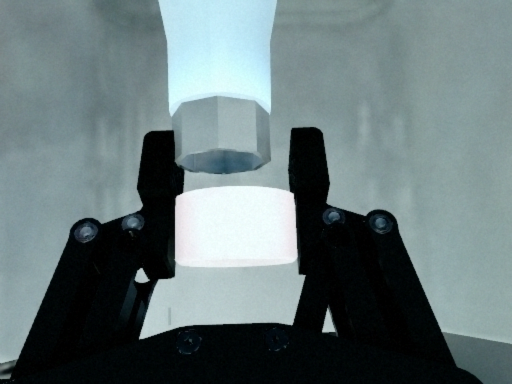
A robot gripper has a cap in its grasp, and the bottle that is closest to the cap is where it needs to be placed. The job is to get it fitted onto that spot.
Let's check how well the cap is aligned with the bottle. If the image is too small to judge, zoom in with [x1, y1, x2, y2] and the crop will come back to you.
[110, 80, 320, 290]
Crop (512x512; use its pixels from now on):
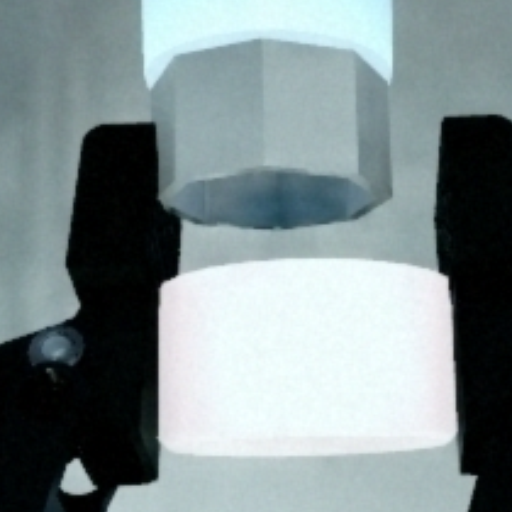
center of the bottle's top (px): [272, 201]
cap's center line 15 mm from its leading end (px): [309, 437]
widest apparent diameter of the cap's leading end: 293 px
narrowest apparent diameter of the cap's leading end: 57 px
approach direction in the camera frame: [-0.03, -0.98, 0.21]
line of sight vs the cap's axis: 79 degrees
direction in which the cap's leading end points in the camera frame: [-0.03, -0.98, 0.21]
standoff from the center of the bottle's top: 9 mm
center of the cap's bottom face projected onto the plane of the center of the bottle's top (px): [303, 205]
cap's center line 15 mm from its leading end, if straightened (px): [310, 437]
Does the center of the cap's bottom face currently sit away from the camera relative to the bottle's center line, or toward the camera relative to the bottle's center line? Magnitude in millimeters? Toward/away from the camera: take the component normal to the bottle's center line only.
away, 2 mm
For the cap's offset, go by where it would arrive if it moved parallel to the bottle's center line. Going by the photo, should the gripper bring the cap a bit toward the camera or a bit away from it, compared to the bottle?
A bit toward the camera, 2 mm.
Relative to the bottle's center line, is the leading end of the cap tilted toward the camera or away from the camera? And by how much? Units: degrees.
0 degrees
